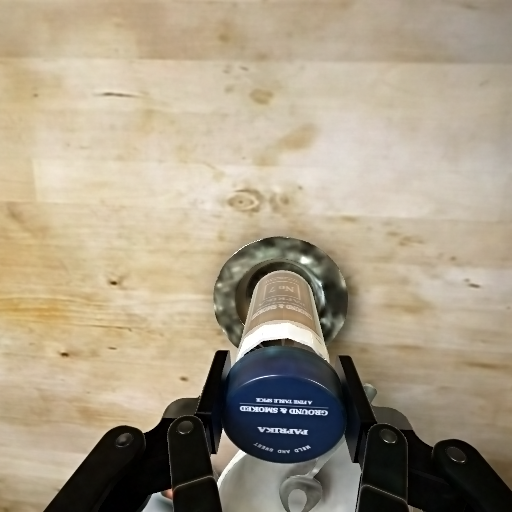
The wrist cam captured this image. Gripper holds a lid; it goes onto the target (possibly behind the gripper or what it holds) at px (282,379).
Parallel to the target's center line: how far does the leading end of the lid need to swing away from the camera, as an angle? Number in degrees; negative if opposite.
10
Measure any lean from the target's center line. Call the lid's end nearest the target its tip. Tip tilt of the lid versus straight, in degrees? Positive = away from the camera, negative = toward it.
-10°
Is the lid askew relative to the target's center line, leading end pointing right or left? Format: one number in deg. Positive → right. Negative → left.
0
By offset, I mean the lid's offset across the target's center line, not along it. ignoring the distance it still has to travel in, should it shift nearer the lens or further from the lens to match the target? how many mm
nearer the lens, 1.8 mm
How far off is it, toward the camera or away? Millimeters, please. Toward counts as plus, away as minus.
-1.8 mm
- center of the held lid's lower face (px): [282, 391]
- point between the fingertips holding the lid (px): [282, 363]
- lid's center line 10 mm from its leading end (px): [282, 410]
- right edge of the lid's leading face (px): [341, 393]
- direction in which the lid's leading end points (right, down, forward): [0.07, -0.40, 0.91]
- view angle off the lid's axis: 47°
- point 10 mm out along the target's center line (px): [282, 394]
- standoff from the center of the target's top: 6.2 mm
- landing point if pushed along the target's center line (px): [282, 383]
